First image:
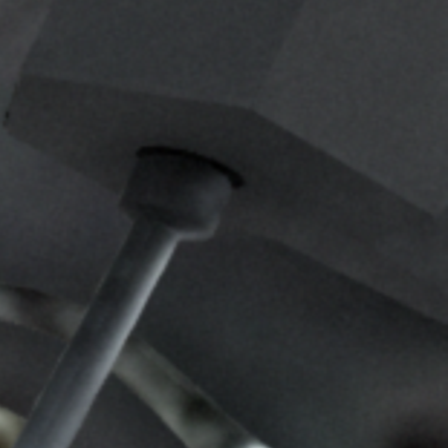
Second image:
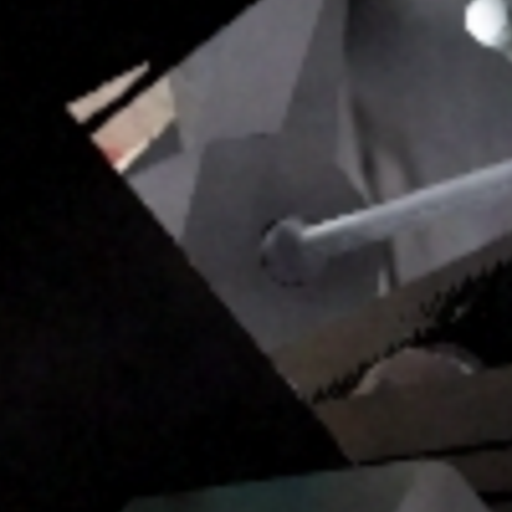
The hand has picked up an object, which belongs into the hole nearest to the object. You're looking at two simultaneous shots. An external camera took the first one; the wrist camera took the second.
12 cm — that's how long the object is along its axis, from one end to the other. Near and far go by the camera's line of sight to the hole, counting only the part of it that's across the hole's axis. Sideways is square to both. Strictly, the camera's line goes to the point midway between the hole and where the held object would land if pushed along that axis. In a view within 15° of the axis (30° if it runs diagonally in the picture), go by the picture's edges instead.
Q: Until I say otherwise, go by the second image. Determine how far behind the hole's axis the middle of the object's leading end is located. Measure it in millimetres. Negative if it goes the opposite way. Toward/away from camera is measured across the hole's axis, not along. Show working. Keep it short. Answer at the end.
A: The second image: leading end at [287, 253], hole at [287, 252]
The first image: leading end at [184, 174], hole at [189, 167]
Let g be the gap along the axis, d the offset away from the second image's camera, and s the offset downward in the second image
s ≈ 0.1 mm
In the second image it looks 0.0 mm out along the axis: 0.62 g + 0.79 d = 0.0
In the first image it looks 0.6 mm out along the axis: 0.96 g + 0.29 d = 0.6
Solving: g = 0.8 mm, d = -0.6 mm
So: -0.6
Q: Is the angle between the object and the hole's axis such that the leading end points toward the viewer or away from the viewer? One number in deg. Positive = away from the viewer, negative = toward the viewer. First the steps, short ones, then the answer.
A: If it were straight, the object would be seen about 38° from end-on
It's seen about 33° from end-on
Its rear end leans 38 - 33 = 5° toward the viewer, so its leading end points away from the viewer
So: +5
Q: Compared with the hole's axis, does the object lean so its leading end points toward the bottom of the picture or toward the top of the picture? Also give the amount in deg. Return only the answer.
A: up, 1 deg
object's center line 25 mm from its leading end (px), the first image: [46, 438]
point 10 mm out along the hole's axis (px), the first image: [135, 275]
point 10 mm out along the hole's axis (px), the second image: [336, 234]
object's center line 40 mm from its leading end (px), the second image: [486, 185]
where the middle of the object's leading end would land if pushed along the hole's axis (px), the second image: [283, 255]
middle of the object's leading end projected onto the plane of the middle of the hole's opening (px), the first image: [188, 165]
